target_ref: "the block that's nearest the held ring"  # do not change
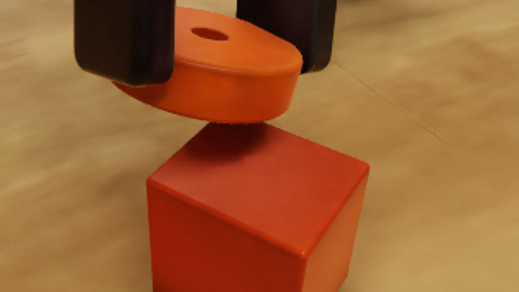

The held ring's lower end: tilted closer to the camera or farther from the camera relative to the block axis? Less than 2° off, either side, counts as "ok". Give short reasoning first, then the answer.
If it were straight, the held ring would be seen about 57° from end-on
It's seen about 70° from end-on
Its top leans 70 - 57 = 13° farther from the camera, so its lower end points closer to the camera
Answer: Closer
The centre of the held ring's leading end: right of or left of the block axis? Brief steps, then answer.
Lower end at [196, 82], block at [259, 169]
Gap along the axis ≈ 9.5 mm
Pushed straight on, it lands at [197, 121]
Its miss has a component of 63.7 px left
Scale that way ≈ 5.16 px/mm
Offset = 63.7 / 5.16 = 12.3 mm
Answer: Left
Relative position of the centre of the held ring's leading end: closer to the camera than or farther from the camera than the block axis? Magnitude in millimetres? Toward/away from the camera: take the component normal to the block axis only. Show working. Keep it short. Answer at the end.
Lower end at [196, 82], block at [259, 169]
Gap along the axis ≈ 9.5 mm
Pushed straight on, it lands at [197, 121]
Its miss has a component of 45.5 px farther from the camera
Scale that way ≈ 3.22 px/mm
Offset = 45.5 / 3.22 = 14.1 mm
Answer: Farther, 14.1 mm
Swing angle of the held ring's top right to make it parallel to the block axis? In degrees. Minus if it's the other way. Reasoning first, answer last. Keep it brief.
Lower end at [196, 82]
10 mm back along its center line: [207, 33]
If it were straight, that would be at [196, 37]
The difference has a component of 10.5 px right
At about 5.36 px/mm, that's 10.5 / 5.36 = 2.0 mm
Its top leans asin(2.0 / 10) = 12° that way, so its lower end points left
Answer: -12
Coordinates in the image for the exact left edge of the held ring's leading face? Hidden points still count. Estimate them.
[103, 62]
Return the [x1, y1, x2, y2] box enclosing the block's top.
[141, 104, 373, 257]
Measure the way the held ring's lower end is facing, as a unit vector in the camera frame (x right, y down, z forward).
[-0.20, 0.90, 0.40]
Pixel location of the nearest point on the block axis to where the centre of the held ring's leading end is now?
[262, 128]
